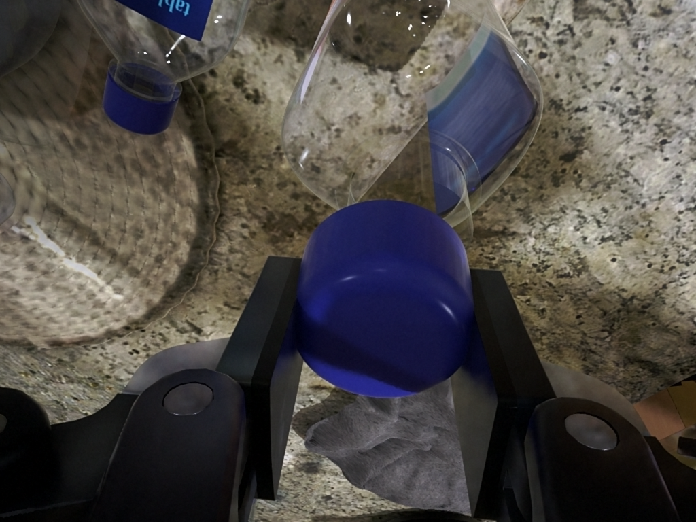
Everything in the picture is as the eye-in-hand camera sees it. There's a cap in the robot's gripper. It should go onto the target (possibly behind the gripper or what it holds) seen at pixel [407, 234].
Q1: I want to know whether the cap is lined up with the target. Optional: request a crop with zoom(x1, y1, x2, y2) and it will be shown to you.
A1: zoom(220, 0, 560, 340)
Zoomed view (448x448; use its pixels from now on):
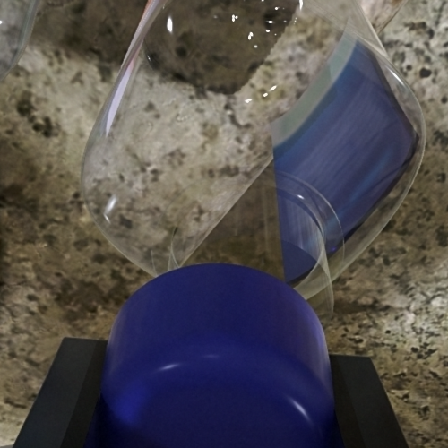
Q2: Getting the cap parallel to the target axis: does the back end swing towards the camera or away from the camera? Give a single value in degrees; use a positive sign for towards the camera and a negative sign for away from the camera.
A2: -4
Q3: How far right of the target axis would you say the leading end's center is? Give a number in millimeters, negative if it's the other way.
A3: -4.5
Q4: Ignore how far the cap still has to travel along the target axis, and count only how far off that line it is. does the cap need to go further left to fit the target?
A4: no
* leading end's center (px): (216, 356)
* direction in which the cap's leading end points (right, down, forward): [0.08, -0.59, 0.81]
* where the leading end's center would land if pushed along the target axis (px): (217, 323)
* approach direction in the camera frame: [0.08, -0.64, 0.76]
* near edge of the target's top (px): (249, 233)
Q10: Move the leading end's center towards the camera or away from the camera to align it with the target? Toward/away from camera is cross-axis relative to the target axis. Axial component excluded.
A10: towards
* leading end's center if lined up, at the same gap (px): (247, 341)
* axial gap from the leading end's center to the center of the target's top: 7.8 mm
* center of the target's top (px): (247, 308)
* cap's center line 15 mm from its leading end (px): (213, 428)
